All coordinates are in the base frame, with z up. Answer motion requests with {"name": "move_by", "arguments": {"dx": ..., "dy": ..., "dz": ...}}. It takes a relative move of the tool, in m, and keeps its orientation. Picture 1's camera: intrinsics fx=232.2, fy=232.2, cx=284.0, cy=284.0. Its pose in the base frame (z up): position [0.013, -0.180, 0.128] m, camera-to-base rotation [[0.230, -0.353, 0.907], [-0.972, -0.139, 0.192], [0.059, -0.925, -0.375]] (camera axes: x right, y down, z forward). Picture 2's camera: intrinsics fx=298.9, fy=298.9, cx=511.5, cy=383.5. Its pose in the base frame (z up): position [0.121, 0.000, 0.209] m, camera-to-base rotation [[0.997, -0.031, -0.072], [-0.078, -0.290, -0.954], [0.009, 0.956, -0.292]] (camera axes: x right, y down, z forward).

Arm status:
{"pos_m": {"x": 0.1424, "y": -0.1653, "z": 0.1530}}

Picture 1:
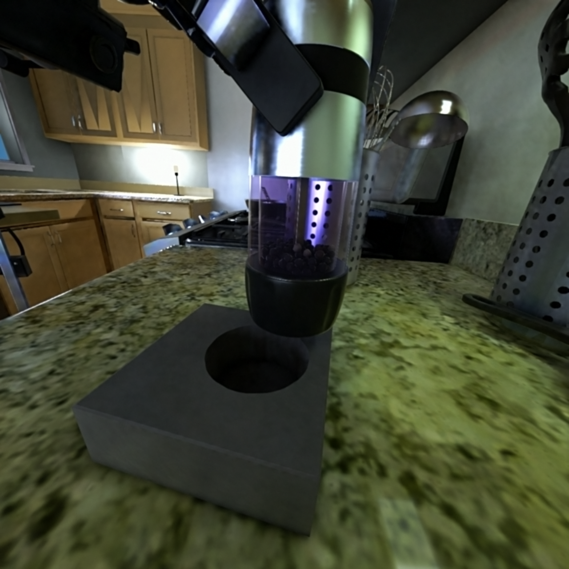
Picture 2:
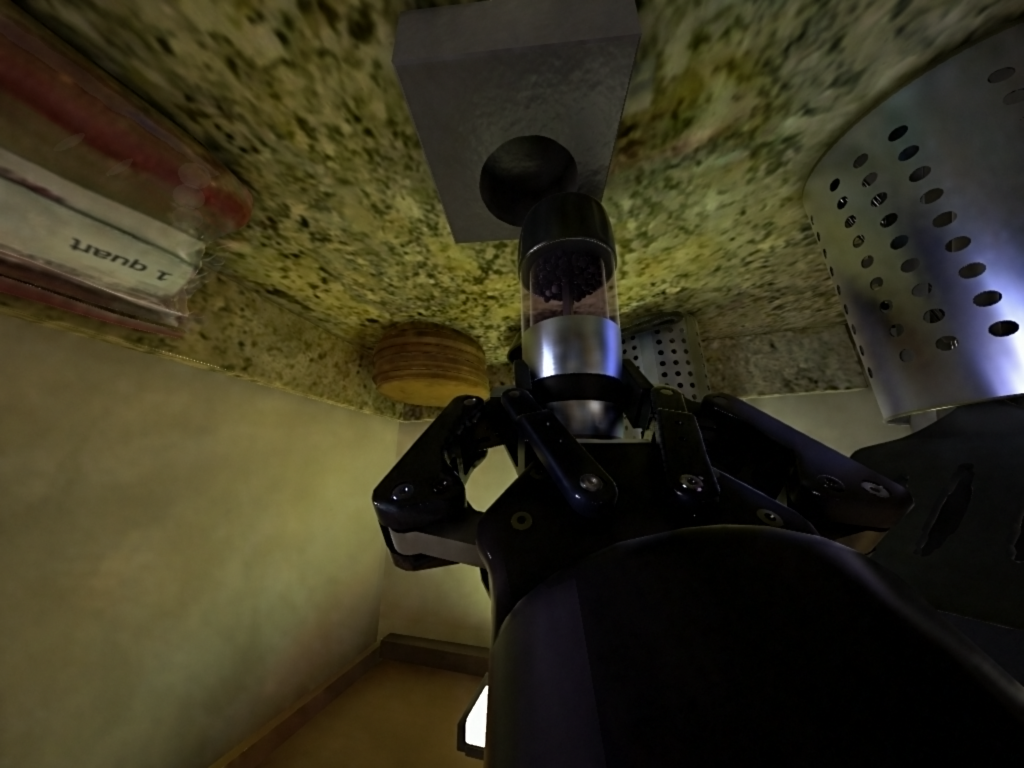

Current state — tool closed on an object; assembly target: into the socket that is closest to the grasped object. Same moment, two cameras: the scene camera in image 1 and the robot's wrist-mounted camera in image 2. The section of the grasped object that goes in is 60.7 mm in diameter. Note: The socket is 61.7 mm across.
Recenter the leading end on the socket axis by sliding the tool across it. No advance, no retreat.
{"name": "move_by", "arguments": {"dx": -0.0222, "dy": 0.0155, "dz": 0.0000}}

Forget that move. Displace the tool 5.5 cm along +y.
{"name": "move_by", "arguments": {"dx": 0.0000, "dy": 0.0550, "dz": 0.0000}}
